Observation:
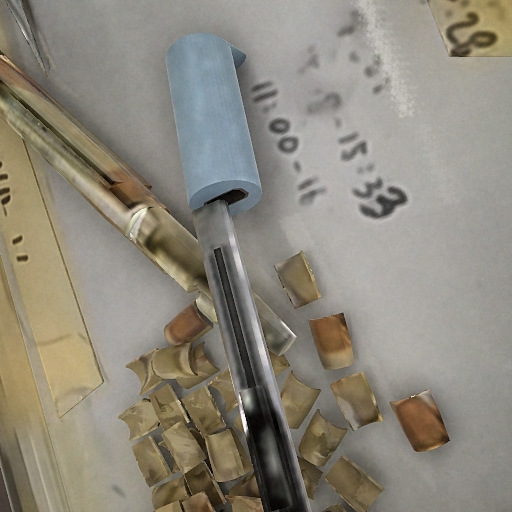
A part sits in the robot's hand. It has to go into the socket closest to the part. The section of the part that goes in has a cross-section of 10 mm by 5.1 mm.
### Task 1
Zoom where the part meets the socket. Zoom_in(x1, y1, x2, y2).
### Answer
zoom_in(140, 170, 300, 330)
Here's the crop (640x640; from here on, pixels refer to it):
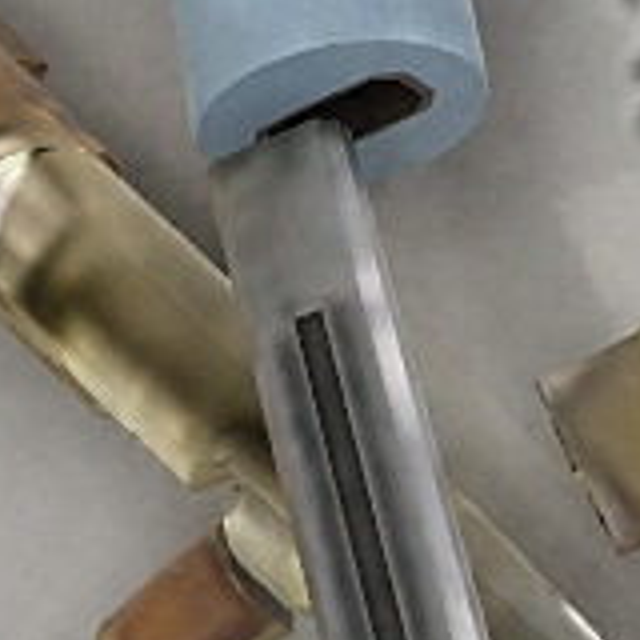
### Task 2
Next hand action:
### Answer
Tilt the part's back end 4° to the left, pivoting on its leading end. Roll it 11° anticlockwise, as seen from its back end. Move the part 4.8 mm to the right and 1.6 mm toward the viewer. Then slide it straight in.
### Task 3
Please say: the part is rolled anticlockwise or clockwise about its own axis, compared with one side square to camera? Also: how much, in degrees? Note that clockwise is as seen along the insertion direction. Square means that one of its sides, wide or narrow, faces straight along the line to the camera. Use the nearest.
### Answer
anticlockwise, 17°
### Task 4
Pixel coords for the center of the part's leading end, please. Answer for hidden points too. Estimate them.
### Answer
(278, 152)
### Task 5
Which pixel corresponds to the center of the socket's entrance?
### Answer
(343, 119)
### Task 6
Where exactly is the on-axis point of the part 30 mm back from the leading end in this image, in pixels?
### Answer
(383, 563)
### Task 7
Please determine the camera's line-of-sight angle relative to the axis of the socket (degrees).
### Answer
61°
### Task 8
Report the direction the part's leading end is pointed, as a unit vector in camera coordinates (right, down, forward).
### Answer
[-0.25, -0.90, 0.36]
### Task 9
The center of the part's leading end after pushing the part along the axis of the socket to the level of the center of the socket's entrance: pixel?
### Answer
(276, 142)
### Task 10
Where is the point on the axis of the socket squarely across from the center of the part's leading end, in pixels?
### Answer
(345, 129)
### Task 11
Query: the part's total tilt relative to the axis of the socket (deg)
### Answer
4°
